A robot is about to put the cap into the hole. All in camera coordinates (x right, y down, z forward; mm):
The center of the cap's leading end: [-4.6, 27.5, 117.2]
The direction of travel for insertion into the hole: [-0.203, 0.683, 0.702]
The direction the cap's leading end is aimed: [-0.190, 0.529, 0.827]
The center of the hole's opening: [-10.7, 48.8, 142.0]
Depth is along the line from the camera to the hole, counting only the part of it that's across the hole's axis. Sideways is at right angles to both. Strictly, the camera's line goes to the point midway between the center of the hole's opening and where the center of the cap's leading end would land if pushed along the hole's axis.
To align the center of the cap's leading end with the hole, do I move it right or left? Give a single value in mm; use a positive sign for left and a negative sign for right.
-0.1

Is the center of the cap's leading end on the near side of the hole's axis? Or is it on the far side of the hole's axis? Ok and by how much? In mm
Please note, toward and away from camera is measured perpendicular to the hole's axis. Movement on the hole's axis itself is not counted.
2.1 mm to the near side

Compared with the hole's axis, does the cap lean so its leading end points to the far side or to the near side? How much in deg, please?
11° to the far side
